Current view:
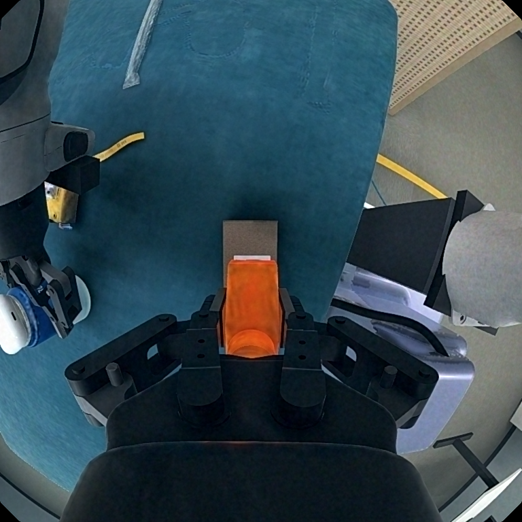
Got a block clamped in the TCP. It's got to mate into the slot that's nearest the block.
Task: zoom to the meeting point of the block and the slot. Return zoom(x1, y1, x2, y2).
zoom(180, 210, 330, 360)
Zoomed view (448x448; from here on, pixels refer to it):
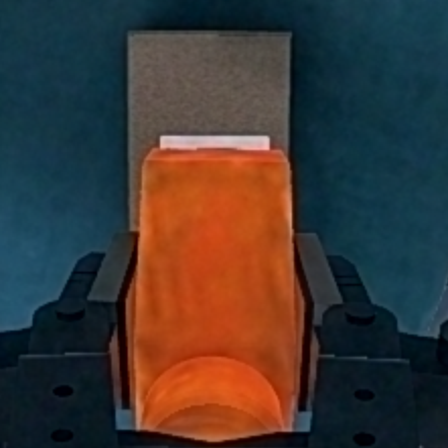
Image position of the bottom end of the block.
(215, 278)
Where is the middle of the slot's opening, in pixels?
(214, 244)
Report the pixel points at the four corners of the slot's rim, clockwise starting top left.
(165, 147), (263, 147), (260, 335), (168, 335)
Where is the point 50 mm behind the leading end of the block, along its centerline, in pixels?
(214, 364)
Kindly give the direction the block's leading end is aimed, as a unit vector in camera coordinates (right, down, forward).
[-0.03, -0.12, 0.99]
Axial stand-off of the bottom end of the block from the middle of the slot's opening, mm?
Hard to tell from nearly end-on: about 42 to 66 mm. A side view would settle it.
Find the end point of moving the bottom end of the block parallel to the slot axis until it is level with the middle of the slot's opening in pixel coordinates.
(215, 220)
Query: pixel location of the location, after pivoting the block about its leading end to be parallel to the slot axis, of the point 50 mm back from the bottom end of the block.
(215, 366)
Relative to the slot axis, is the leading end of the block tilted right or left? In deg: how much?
0°
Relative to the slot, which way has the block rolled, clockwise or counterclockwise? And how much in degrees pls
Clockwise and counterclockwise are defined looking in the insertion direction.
0°
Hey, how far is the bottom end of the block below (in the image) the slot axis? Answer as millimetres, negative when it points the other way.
-8.0
